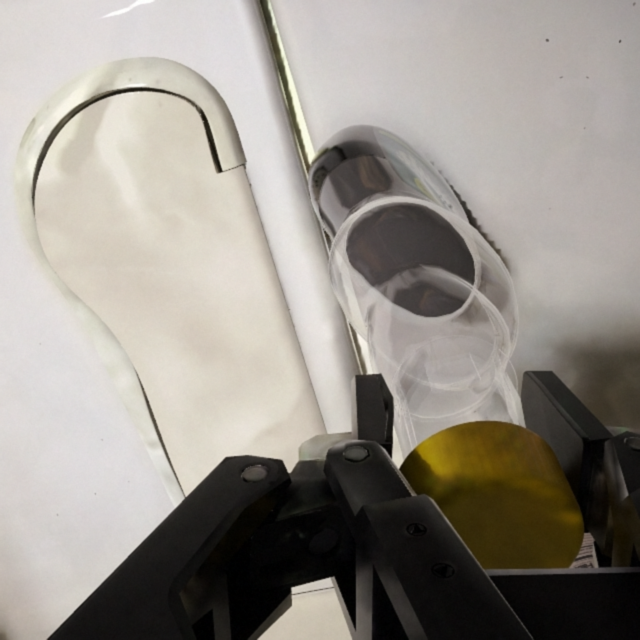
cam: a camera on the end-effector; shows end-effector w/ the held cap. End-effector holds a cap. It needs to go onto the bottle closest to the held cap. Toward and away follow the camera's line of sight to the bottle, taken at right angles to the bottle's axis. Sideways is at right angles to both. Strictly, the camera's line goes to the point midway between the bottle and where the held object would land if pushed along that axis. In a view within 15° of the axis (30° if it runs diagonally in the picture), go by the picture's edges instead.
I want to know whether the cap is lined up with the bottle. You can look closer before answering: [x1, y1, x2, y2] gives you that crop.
[310, 280, 620, 590]
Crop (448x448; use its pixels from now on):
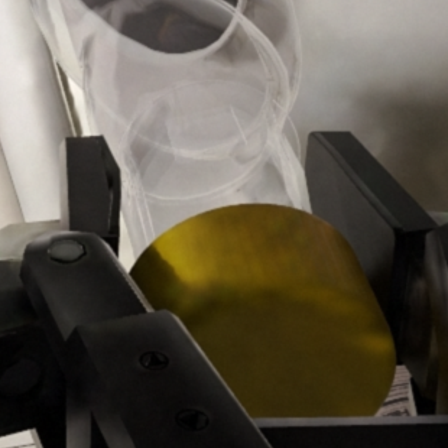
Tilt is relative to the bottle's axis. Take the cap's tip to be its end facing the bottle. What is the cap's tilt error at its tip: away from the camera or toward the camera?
The tip is off by 5° toward the camera.
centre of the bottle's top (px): (226, 220)
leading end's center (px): (240, 296)
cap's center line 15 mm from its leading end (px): (264, 376)
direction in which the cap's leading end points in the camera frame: [-0.01, -0.48, 0.87]
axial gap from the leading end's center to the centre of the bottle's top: 19.5 mm
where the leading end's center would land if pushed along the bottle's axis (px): (215, 222)
